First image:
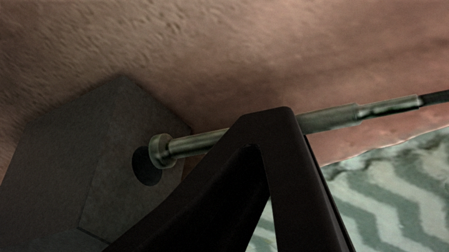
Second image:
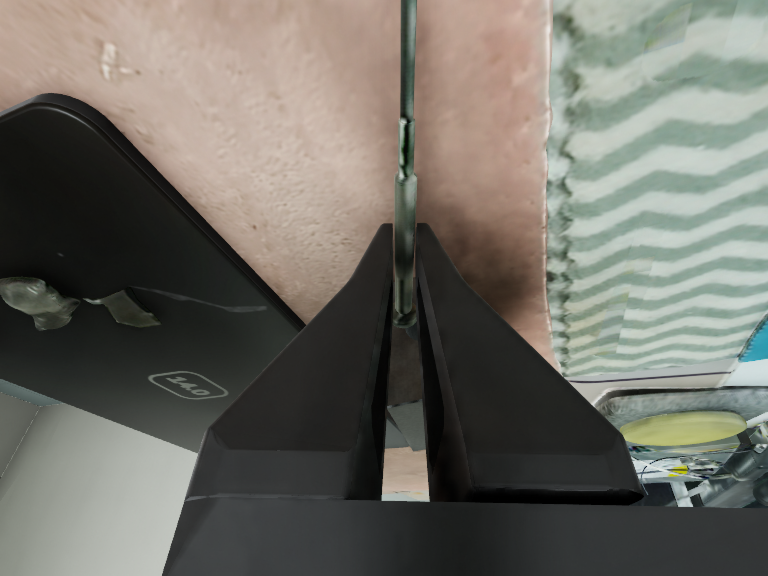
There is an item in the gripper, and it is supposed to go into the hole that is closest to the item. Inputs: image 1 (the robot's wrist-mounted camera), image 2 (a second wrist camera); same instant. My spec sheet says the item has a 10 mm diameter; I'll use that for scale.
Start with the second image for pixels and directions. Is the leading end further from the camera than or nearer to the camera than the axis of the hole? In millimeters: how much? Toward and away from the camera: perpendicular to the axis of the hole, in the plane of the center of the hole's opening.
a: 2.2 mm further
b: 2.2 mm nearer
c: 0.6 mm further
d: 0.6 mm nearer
d
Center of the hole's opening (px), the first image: (147, 165)
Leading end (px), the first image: (156, 152)
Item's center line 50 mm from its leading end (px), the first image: (320, 120)
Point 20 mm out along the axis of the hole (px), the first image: (195, 149)
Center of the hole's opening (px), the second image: (422, 325)
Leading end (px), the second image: (403, 317)
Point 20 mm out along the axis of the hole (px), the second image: (413, 295)
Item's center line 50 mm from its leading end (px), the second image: (405, 207)
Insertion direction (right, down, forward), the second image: [0.22, 0.59, 0.78]
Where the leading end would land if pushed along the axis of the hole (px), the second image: (408, 331)
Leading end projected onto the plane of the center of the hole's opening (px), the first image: (133, 160)
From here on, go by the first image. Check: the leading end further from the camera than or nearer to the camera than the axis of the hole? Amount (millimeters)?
Nearer, 4.9 mm
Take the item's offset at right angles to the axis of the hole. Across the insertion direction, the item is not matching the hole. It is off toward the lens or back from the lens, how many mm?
Toward the lens, 4.9 mm.
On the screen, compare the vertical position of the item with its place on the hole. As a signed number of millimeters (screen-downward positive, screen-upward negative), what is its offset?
-3.0 mm
